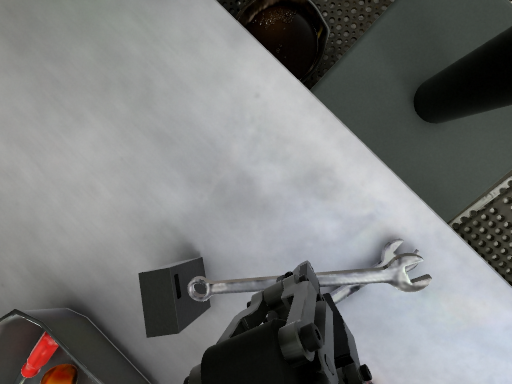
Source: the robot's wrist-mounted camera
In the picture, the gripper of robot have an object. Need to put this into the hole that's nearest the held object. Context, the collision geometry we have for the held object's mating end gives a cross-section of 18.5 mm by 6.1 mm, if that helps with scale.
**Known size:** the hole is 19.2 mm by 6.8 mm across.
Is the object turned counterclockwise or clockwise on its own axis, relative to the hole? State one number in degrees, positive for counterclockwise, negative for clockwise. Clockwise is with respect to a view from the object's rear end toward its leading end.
18
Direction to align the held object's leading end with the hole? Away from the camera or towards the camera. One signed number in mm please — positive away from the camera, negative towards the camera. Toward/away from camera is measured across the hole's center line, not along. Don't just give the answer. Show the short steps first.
Leading end at (188, 289), hole at (177, 286)
Gap along the axis ≈ 14.5 mm
Pushed straight in, it lands at (171, 292)
Its miss has a component of 6.6 px towards the camera
Scale that way ≈ 0.67 px/mm
Offset = 6.6 / 0.67 = 9.9 mm
So: 9.9
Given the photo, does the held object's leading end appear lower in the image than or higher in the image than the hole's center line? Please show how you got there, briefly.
Leading end at (188, 289), hole at (177, 286)
Gap along the axis ≈ 14.5 mm
Pushed straight in, it lands at (171, 292)
Its miss has a component of 5.3 px down in the image
Scale that way ≈ 1.33 px/mm
Offset = 5.3 / 1.33 = 4.0 mm
So: Lower
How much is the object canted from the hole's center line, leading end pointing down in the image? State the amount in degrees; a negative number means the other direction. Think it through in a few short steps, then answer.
Leading end at (188, 289)
50 mm back along its center line: (252, 284)
If it were straight, that would be at (251, 279)
The difference has a component of 5.8 px down in the image
At about 1.45 px/mm, that's 5.8 / 1.45 = 4.0 mm
Its rear end leans asin(4.0 / 50) = 5° that way, so its leading end points up in the image
So: -5
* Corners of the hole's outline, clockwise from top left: (173, 274), (178, 273), (181, 297), (177, 299)
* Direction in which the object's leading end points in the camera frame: [-0.97, 0.14, 0.21]
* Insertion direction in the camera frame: [-0.96, 0.22, 0.19]
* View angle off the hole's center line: 61°
